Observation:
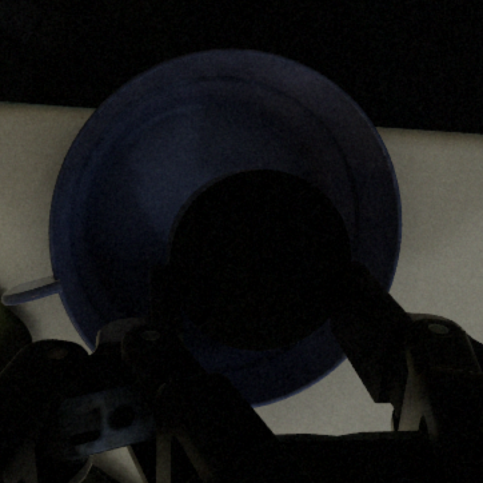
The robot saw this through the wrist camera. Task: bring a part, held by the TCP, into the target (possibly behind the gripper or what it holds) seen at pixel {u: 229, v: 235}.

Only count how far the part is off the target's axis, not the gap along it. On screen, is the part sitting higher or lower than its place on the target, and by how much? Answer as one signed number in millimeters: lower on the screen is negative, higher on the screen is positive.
-4.9 mm

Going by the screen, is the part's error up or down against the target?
The error is down on the screen.

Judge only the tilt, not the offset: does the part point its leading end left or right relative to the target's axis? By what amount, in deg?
left, 0.7°
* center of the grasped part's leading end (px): [250, 254]
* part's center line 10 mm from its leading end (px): [258, 259]
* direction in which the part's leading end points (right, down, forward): [-0.07, -0.12, 0.99]

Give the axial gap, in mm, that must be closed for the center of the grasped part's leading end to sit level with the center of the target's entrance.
Unclear when looking along the axis: roughly 0 to 9 mm. A side view would help.
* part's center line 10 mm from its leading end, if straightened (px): [257, 259]
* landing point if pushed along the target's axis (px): [247, 252]
